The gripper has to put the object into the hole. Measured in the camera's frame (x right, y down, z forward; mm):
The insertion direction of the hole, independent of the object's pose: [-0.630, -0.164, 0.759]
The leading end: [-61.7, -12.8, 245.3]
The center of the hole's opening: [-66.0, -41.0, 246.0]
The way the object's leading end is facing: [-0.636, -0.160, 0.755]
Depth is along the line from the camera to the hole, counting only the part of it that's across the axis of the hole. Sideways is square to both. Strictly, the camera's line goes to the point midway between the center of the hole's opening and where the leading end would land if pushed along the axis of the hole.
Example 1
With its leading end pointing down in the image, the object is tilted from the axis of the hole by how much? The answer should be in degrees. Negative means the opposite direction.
0
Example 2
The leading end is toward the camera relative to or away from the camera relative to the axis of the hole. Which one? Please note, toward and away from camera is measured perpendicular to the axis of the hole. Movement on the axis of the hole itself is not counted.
Away
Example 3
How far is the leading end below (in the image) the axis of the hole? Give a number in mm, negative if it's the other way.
26.9
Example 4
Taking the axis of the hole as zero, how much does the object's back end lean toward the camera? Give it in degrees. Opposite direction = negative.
0
